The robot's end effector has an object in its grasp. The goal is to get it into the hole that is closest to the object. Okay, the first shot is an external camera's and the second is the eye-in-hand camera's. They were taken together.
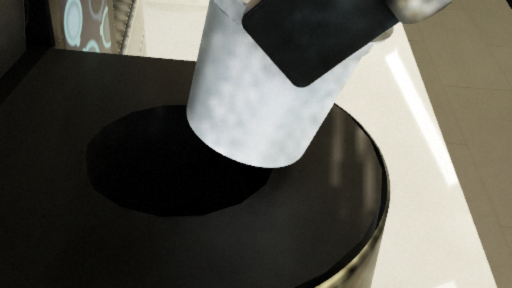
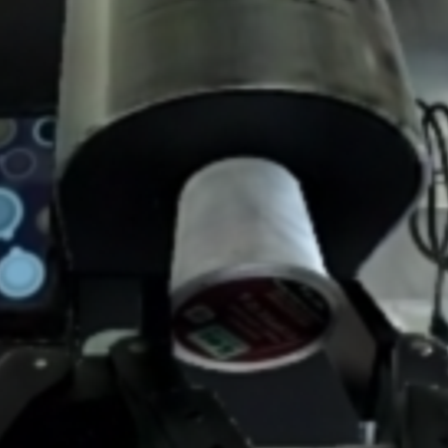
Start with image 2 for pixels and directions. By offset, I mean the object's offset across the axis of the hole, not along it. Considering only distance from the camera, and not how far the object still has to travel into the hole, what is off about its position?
It is too close to the camera
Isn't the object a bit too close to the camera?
Yes
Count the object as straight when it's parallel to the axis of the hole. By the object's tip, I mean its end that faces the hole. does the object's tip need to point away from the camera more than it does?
no
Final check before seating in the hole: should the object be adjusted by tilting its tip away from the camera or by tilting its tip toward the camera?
It should be adjusted by tilting its tip 16° toward the camera.
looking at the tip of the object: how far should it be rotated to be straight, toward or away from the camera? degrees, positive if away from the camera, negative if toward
-16°
